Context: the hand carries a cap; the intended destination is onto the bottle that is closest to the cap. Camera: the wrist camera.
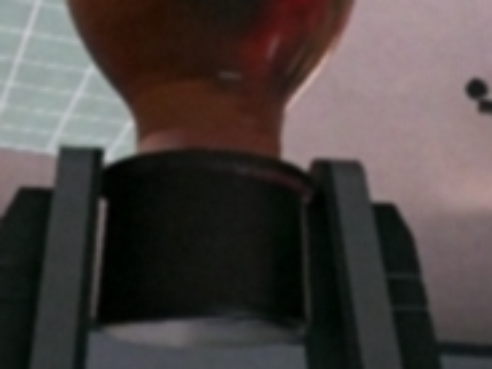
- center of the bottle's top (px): [208, 153]
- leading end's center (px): [205, 182]
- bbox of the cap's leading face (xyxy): [98, 147, 312, 210]
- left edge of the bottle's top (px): [134, 152]
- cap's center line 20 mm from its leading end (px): [202, 328]
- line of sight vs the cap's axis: 74°
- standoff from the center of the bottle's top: 9.7 mm
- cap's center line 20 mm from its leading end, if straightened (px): [203, 327]
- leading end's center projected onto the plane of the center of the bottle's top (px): [205, 121]

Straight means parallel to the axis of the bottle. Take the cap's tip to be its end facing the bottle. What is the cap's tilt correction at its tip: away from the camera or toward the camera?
The tip needs 2° away from the camera.

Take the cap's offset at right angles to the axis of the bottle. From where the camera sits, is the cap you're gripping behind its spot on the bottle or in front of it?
In front

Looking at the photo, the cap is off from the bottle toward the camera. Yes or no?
Yes
